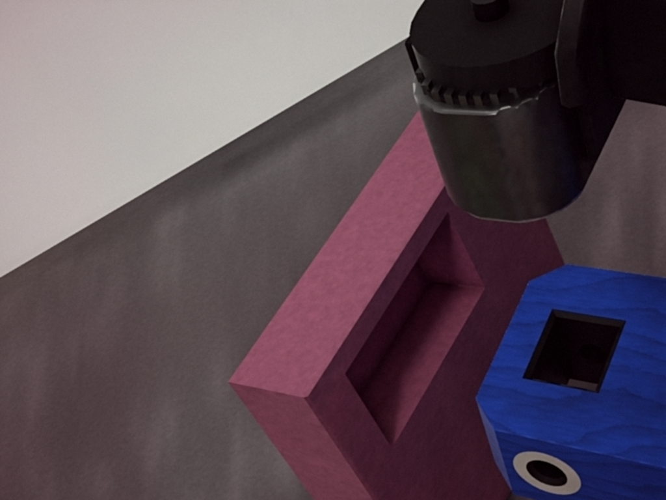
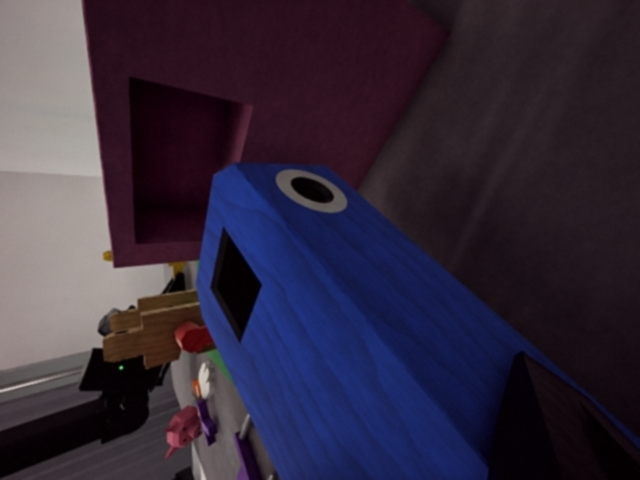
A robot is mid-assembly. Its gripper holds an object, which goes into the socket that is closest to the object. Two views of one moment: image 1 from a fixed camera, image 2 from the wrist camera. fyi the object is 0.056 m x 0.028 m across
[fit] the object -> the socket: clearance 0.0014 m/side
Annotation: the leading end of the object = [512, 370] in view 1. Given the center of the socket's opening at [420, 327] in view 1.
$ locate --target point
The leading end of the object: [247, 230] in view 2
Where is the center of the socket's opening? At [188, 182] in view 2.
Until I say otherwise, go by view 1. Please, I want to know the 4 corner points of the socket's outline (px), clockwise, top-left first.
[447, 211], [485, 288], [391, 448], [344, 373]

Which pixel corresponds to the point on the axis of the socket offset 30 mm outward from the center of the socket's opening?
[516, 341]

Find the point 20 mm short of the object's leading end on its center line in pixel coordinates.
[585, 385]

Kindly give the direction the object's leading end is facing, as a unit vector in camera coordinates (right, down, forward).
[-0.86, -0.13, 0.49]

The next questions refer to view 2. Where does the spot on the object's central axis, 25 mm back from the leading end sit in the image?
[289, 288]

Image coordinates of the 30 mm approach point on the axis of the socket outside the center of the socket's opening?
[207, 249]

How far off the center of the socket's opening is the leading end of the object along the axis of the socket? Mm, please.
23.6 mm

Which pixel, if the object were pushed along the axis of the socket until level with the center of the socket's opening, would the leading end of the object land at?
[228, 184]

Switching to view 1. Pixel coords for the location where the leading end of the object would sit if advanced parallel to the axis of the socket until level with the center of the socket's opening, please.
[438, 359]

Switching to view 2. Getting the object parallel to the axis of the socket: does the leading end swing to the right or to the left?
right

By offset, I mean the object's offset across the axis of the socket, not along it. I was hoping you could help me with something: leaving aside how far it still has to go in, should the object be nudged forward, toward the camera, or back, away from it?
forward

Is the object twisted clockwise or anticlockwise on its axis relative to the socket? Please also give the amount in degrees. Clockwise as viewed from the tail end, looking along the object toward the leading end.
1 deg clockwise

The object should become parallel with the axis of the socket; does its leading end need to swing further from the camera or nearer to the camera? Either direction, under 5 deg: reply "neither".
neither

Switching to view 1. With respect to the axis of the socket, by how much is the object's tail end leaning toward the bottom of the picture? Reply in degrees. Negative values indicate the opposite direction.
2
